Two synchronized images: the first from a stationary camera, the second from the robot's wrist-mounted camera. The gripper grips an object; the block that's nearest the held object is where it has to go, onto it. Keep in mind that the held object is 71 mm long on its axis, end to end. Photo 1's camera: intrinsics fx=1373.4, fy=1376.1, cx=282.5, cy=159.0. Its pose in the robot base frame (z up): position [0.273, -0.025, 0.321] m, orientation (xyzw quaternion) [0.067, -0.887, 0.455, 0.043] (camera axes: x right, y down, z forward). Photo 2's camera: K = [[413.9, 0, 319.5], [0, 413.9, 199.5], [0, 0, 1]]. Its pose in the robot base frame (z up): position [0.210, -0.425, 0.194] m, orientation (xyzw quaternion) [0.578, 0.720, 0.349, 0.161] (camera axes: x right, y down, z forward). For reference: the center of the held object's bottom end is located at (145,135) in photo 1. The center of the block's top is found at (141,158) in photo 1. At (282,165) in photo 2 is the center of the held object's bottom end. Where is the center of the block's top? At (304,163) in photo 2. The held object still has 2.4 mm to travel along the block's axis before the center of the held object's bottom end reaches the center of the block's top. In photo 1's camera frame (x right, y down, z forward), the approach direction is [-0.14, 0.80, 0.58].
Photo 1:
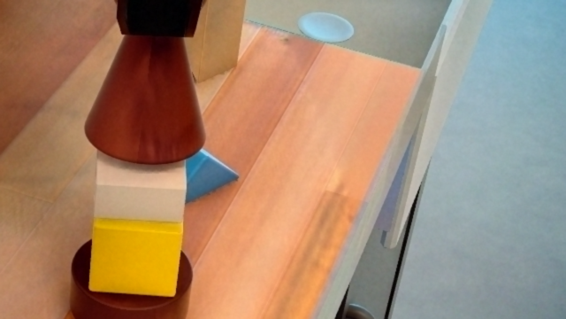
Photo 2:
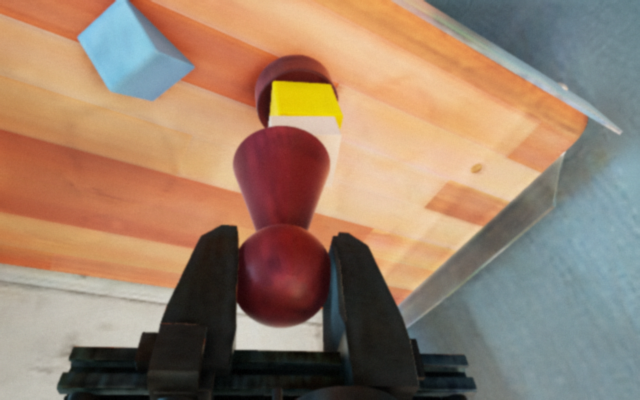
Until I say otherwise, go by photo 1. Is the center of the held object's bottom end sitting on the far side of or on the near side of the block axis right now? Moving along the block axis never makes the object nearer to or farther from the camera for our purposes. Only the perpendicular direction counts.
far side

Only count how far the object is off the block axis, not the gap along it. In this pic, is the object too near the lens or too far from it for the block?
Too far

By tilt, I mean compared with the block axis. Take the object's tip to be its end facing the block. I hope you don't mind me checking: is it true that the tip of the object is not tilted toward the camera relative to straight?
No

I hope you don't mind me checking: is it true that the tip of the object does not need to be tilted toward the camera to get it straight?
Yes
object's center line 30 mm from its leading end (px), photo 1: (153,52)
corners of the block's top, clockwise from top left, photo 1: (97,129), (185,135), (187,189), (95,183)
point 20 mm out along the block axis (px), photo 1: (146,107)
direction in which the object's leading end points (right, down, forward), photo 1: [-0.13, 0.86, 0.50]
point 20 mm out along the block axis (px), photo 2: (311,195)
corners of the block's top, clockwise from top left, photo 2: (271,134), (342,134), (332,187), (268,189)
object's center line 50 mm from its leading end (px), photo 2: (283,262)
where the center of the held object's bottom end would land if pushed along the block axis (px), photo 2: (281,161)
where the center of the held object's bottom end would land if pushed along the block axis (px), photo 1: (144,141)

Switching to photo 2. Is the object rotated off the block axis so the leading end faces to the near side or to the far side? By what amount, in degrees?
far side, 1.5°

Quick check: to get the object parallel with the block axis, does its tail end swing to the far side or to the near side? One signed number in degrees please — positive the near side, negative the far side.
-1.5
